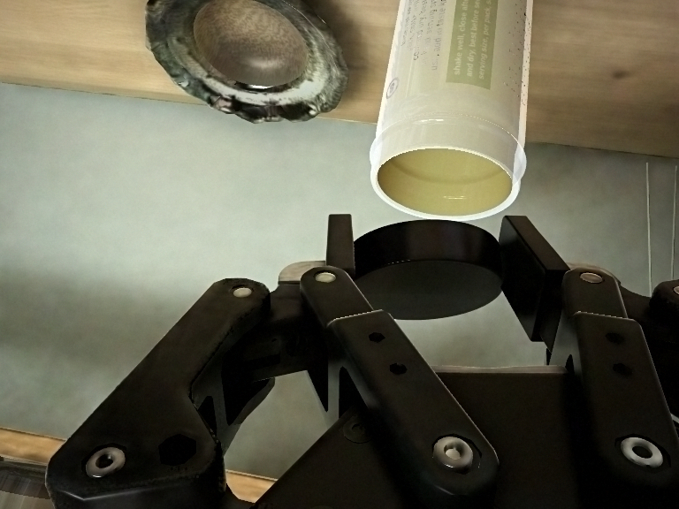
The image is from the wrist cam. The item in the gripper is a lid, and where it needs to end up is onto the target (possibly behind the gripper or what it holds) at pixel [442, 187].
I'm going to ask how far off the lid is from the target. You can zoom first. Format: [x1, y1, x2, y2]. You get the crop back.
[270, 100, 570, 400]
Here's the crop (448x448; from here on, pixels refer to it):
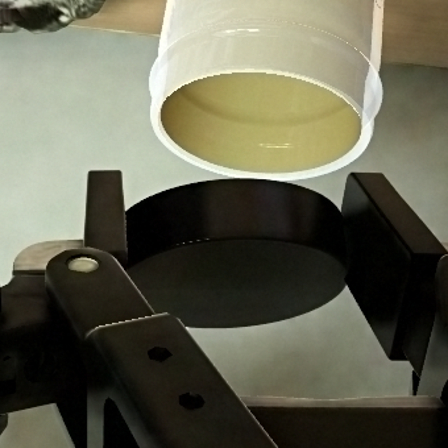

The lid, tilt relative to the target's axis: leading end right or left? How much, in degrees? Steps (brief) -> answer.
Leading end at (224, 235)
10 mm back along its center line: (227, 277)
If it were straight, that would be at (219, 278)
The difference has a component of 8.7 px right
At about 4.7 px/mm, that's 8.7 / 4.7 = 1.9 mm
Its rear end leans asin(1.9 / 10) = 11° that way, so its leading end points left
So: Left, 11 degrees

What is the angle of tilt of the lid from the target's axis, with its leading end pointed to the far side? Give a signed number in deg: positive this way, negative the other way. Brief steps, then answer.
If it were straight, the lid would be seen about 67° from end-on
It's seen about 64° from end-on
Its rear end leans 67 - 64 = 3° to the near side, so its leading end points to the far side
So: 3

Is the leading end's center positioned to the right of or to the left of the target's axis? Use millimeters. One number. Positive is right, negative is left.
-4.2

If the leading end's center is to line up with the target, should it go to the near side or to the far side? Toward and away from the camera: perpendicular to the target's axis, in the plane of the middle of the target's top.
Near side

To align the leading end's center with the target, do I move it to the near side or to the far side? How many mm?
Near side, 17.7 mm
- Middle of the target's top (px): (257, 131)
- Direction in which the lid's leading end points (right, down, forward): [0.00, -0.89, 0.45]
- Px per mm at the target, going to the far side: 2.5
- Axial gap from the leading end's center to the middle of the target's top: 16.9 mm
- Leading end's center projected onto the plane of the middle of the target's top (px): (233, 168)
